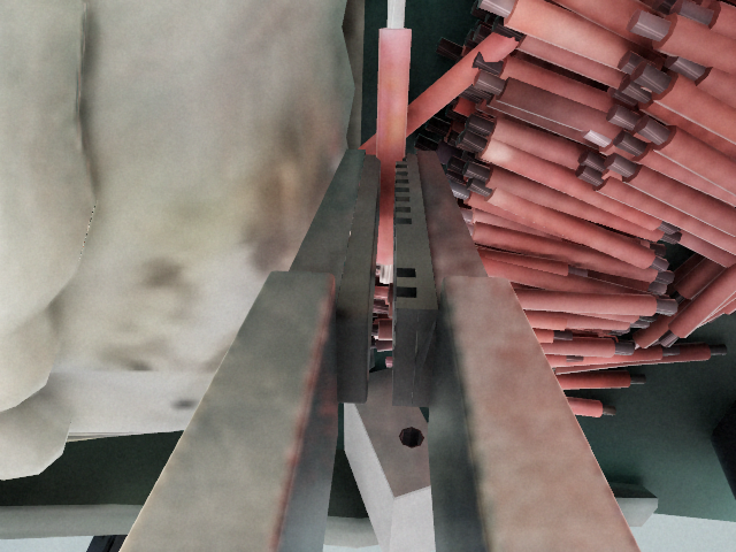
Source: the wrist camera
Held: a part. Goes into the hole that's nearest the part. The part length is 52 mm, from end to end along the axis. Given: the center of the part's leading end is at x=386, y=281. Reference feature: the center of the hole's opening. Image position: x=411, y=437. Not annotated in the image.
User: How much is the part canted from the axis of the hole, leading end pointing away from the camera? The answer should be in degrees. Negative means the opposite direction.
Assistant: -7
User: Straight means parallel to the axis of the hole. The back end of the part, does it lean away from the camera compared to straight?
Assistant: Yes
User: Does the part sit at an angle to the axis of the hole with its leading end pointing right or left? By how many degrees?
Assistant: 1° right
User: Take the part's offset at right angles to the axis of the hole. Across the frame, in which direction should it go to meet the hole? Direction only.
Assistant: right
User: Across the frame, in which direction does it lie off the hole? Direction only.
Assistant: left
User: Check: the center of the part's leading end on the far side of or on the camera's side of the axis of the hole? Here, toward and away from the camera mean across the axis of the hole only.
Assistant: camera's side
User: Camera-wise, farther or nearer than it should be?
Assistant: Nearer
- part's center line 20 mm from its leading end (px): x=389, y=188
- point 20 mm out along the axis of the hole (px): x=417, y=387
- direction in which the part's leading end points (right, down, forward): [-0.01, 0.87, 0.49]
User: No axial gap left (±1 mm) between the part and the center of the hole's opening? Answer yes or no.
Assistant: no
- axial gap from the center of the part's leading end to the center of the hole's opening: 53.5 mm
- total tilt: 7°
